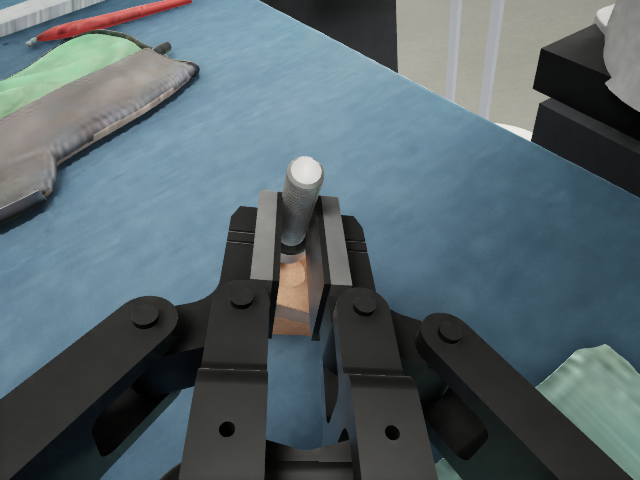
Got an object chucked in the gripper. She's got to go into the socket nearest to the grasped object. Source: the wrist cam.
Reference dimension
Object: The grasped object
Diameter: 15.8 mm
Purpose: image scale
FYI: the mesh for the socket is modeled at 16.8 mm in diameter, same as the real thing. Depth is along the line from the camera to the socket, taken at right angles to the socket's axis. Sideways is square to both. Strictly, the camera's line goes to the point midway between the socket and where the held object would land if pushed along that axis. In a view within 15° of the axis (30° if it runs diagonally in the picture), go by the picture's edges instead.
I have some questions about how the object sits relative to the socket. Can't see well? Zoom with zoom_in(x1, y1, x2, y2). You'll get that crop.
zoom_in(220, 180, 370, 330)
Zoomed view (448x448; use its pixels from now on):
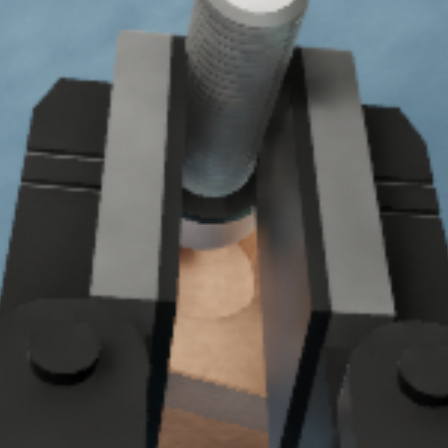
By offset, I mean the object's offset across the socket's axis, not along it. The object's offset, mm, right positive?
-4 mm
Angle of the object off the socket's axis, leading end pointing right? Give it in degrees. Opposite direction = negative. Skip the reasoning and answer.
3.2
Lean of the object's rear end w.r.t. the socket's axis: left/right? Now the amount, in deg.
Left, 3.2°
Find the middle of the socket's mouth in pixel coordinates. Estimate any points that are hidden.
[206, 256]
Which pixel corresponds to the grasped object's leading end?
[202, 189]
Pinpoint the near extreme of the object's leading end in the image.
[175, 247]
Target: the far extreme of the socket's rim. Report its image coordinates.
[230, 202]
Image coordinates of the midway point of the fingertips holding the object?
[224, 157]
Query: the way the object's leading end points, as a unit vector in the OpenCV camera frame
[-0.16, 0.38, 0.91]
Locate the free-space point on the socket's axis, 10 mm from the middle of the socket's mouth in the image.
[218, 231]
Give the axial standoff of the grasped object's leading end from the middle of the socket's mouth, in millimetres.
21 mm
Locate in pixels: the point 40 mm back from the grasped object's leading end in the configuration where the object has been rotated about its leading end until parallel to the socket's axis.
[268, 32]
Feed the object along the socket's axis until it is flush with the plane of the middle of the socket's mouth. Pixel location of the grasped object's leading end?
[178, 245]
